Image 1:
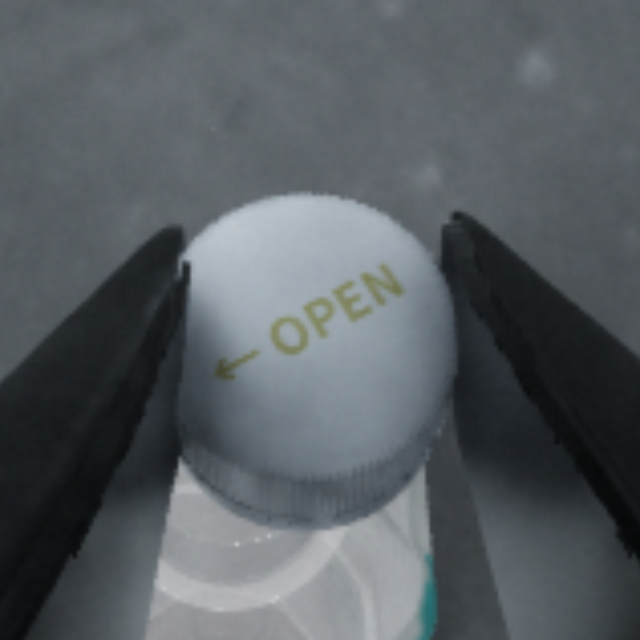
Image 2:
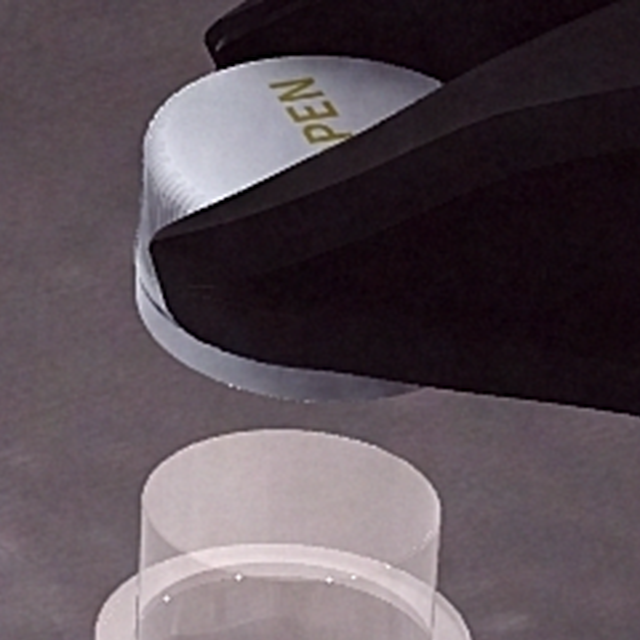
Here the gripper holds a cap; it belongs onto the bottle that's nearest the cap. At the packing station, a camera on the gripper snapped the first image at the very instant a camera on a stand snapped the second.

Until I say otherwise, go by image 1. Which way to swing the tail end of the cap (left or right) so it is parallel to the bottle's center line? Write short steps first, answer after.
Leading end at (304, 385)
10 mm back along its center line: (305, 344)
If it were straight, that would be at (310, 344)
The difference has a component of 5.2 px left
At about 10.0 px/mm, that's 5.2 / 10.0 = 0.5 mm
Its tail end leans asin(0.5 / 10) = 3° that way, so its leading end points right
Answer: Right
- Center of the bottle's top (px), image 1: (236, 433)
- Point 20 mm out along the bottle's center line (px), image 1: (239, 359)
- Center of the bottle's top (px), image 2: (291, 501)
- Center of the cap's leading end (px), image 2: (319, 303)
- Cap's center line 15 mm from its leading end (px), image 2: (329, 145)
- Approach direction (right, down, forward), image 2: [-0.04, 0.84, 0.54]
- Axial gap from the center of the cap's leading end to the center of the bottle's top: 14.9 mm
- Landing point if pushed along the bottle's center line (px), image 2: (309, 460)
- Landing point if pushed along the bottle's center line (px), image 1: (296, 437)

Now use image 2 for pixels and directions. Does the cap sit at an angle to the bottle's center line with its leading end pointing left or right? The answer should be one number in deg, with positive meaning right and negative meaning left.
0
